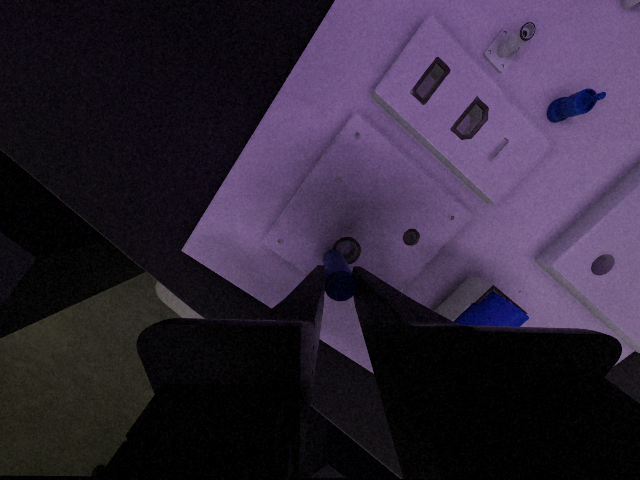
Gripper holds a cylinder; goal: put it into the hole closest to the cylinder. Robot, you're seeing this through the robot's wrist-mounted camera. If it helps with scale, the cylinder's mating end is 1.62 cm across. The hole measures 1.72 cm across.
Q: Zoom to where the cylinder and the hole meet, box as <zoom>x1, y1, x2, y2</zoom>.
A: <zoom>280, 220, 380, 320</zoom>
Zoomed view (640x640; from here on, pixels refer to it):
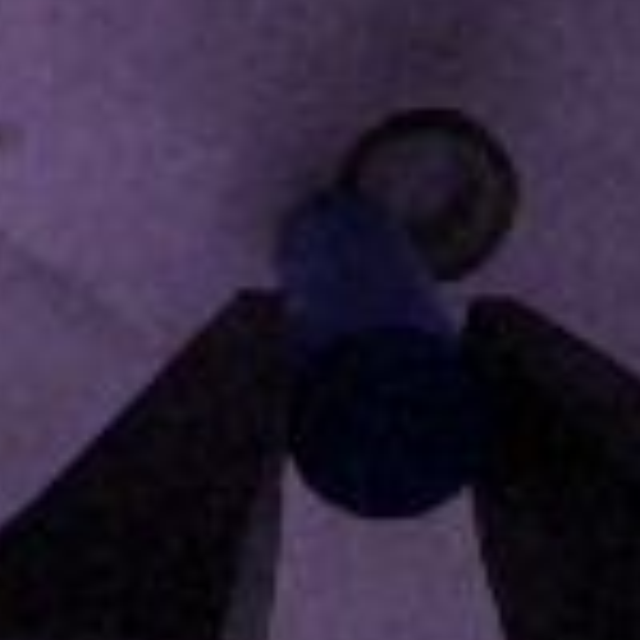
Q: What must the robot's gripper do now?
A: Tilt the cylinder's rear end 4° away from the viewer, pivoting on its leading end. Shift the cylinder 11 mm to the right and 2 mm toward the viewer. Then guide it straight in.
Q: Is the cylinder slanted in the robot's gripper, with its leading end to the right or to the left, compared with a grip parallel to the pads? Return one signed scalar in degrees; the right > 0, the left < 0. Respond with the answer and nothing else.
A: +1
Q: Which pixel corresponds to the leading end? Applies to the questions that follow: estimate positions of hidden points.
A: (339, 253)
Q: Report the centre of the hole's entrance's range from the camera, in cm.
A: 14.7 cm
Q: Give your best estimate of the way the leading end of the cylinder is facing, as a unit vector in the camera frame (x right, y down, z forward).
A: [-0.01, -0.16, 0.99]
